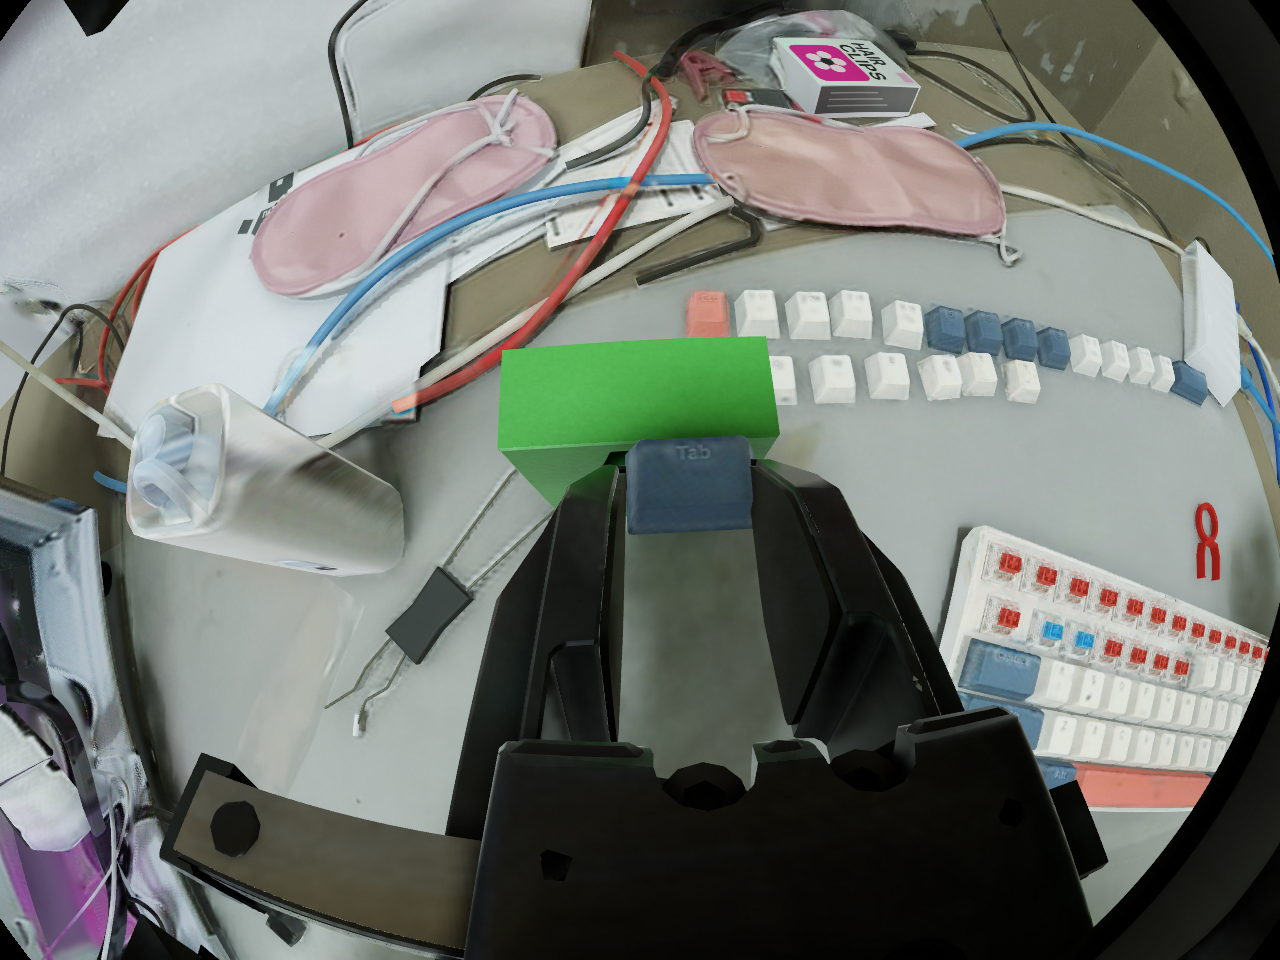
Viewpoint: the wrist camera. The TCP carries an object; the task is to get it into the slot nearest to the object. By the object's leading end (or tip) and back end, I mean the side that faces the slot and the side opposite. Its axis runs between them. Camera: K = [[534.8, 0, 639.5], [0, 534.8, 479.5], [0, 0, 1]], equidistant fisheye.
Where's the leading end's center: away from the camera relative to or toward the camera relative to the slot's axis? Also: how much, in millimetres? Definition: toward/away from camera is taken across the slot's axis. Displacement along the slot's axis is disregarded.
toward, 13.5 mm
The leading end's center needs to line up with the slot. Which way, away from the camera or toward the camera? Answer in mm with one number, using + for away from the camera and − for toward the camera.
13.5
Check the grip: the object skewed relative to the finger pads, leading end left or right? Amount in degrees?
left, 2°
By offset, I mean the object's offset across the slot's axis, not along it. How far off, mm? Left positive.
-5.8 mm
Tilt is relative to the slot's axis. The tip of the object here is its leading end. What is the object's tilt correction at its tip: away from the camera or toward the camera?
The tip needs 4° toward the camera.
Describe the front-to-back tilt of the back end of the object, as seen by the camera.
Leaning toward the camera
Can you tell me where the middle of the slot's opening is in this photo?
(665, 456)
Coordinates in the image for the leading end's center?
(690, 441)
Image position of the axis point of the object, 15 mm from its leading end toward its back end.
(695, 511)
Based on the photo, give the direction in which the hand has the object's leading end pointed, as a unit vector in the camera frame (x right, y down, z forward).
[-0.04, -0.95, 0.31]
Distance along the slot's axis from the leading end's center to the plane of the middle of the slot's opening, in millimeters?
1.1 mm
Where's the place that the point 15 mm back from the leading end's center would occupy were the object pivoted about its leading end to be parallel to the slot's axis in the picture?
(695, 512)
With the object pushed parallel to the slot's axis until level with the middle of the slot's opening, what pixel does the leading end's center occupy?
(690, 436)
